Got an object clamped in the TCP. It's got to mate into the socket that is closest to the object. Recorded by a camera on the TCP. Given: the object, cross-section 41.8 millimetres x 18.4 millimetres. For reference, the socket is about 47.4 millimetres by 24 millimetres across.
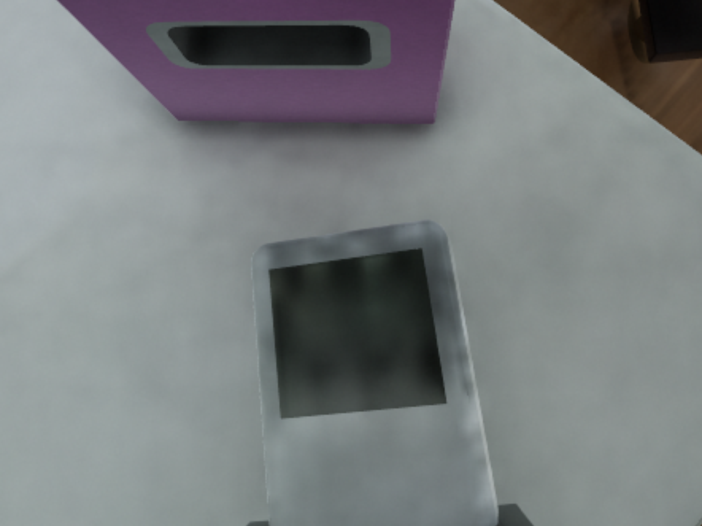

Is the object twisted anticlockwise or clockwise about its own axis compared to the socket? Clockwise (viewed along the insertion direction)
Anticlockwise

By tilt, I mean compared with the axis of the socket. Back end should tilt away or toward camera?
away

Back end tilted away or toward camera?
toward

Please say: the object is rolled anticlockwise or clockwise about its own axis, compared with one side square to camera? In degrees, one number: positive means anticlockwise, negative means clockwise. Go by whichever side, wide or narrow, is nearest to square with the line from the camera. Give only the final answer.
11

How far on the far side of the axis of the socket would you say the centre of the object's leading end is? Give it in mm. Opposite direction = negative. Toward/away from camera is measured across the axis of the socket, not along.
-2.5

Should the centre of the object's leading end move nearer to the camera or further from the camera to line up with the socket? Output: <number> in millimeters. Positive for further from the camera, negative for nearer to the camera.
2.5
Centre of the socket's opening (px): (271, 46)
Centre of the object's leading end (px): (349, 235)
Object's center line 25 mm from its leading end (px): (364, 358)
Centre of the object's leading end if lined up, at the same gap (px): (258, 232)
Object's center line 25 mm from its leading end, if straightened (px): (345, 359)
